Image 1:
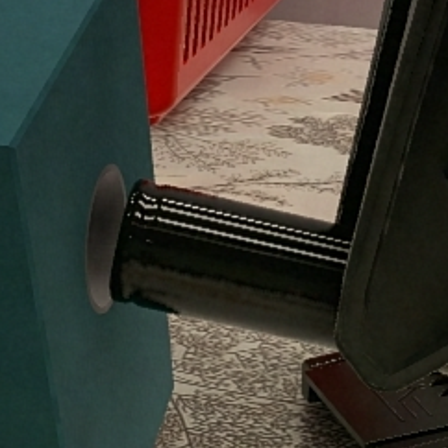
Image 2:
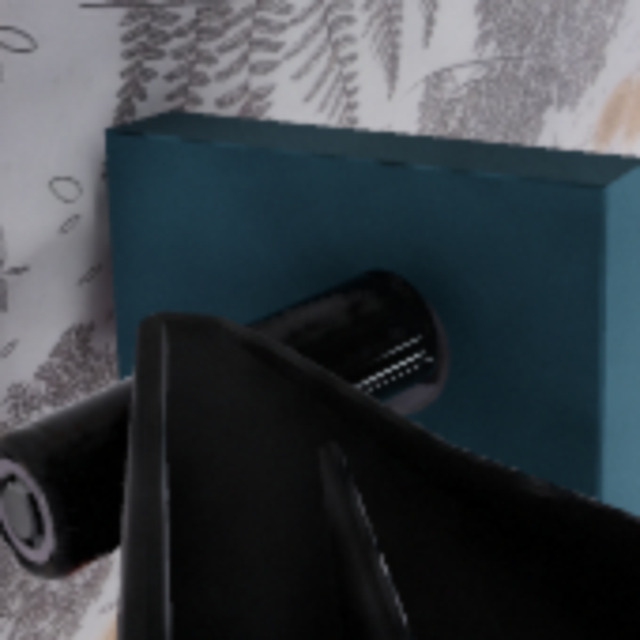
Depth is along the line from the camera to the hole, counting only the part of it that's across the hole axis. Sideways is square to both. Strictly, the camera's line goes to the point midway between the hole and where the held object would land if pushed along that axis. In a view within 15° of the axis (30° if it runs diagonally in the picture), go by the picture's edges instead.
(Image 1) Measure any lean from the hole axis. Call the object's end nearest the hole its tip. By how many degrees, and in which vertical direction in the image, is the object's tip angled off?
8° up
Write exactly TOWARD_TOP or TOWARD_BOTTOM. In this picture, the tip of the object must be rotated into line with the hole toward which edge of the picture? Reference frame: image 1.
TOWARD_BOTTOM
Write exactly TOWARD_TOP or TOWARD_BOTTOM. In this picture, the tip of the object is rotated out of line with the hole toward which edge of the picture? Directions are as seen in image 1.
TOWARD_TOP
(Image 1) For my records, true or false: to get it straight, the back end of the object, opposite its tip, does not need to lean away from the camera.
True
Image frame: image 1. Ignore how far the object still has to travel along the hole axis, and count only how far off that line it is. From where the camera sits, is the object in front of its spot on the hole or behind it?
in front
